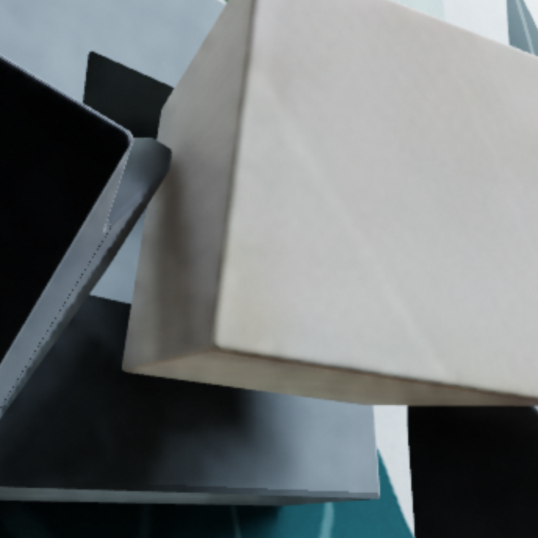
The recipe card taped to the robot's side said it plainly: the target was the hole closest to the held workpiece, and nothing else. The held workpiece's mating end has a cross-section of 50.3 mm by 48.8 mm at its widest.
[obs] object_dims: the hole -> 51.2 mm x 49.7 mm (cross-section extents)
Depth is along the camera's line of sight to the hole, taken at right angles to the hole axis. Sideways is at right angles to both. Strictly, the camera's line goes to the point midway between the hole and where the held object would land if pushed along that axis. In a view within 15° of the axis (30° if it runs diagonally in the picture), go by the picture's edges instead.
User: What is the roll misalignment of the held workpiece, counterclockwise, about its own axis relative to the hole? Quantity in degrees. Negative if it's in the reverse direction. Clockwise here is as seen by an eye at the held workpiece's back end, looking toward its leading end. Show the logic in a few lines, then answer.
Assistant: Across its leading end, its midline runs from (252, 391) to (279, 139)
Matched to the hole, that would run from (255, 391) to (277, 139)
So it's rolled about 1° clockwise
=> -1
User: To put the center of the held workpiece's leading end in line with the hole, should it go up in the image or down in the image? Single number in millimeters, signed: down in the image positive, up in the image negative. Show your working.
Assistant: Leading end at (266, 259), hole at (191, 199)
Gap along the axis ≈ 12.6 mm
Pushed straight in, it lands at (228, 278)
Its miss has a component of 87.6 px down in the image
Scale that way ≈ 4.88 px/mm
Offset = 87.6 / 4.88 = 18.0 mm
=> -18.0
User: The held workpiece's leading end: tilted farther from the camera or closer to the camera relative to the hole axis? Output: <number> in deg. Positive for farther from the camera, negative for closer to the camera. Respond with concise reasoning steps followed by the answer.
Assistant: If it were straight, the held workpiece would be seen about 43° from end-on
It's seen about 24° from end-on
Its back end leans 43 - 24 = 19° closer to the camera, so its leading end points farther from the camera
=> 19
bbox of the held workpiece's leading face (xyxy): [119, 108, 383, 405]
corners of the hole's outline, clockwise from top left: (88, 50), (282, 134), (286, 338), (60, 291)
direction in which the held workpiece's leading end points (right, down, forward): [-0.39, 0.19, 0.90]
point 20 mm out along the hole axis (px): (248, 159)
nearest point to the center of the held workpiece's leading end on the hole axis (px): (226, 174)
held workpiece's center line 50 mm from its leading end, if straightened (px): (486, 150)
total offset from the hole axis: 18.1 mm
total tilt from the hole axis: 19°
